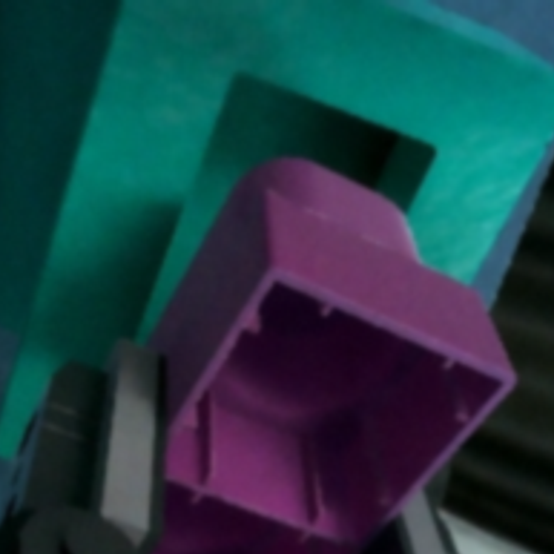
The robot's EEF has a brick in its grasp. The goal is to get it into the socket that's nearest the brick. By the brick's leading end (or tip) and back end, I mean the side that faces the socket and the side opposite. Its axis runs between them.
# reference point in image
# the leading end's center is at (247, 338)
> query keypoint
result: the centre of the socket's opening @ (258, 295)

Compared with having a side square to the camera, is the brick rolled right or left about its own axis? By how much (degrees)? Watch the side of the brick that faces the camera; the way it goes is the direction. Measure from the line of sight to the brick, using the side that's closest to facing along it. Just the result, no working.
right, 31.1°

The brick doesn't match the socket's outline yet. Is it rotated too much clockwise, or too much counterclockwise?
It's rotated too much clockwise.

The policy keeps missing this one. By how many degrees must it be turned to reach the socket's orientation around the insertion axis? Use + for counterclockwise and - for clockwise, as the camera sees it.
6.4°

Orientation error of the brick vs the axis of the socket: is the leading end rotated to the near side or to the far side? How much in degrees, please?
near side, 7.4°

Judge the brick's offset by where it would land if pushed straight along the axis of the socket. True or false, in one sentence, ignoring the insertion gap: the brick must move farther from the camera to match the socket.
False, it must not move farther from the camera.

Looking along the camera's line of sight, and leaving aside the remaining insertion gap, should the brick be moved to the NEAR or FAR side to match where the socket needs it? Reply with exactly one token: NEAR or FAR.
NEAR

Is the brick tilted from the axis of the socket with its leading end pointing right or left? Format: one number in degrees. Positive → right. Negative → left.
0.8

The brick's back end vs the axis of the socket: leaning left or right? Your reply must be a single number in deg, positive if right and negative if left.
-0.8

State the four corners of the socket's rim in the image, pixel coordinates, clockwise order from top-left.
(235, 68), (440, 147), (276, 472), (105, 419)

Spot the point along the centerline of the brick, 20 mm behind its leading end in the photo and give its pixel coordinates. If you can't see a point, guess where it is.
(251, 420)

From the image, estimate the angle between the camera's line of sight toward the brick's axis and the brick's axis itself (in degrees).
34.5°

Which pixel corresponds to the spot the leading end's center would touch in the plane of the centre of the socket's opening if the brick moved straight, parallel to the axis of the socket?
(244, 307)
